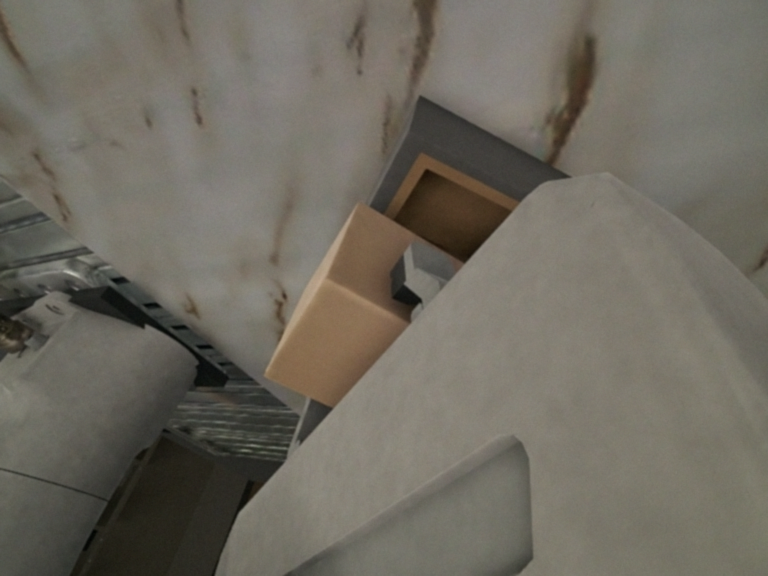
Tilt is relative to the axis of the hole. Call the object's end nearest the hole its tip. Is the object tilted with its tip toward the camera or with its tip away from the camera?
It's tilted 14.4° with its tip away from the camera.

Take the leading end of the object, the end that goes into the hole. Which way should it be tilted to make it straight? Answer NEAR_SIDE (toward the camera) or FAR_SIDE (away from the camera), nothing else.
NEAR_SIDE

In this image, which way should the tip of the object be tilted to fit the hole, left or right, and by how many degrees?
Right, 2.5 degrees

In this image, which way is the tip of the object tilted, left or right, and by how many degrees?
Left, 2.5 degrees

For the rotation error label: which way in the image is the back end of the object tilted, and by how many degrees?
Right, 2.5°

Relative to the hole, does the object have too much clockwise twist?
Yes.

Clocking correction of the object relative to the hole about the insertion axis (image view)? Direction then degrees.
CCW 5.3 deg

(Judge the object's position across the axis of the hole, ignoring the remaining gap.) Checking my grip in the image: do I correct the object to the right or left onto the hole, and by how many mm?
Right, 29.6 mm

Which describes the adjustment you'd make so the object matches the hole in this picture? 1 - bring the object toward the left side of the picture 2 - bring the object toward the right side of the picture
2

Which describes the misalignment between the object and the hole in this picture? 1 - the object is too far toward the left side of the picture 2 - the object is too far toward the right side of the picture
1

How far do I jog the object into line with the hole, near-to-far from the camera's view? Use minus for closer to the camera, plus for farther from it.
-6.1 mm

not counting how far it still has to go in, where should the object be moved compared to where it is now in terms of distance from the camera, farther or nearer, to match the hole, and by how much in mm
nearer, 6.1 mm
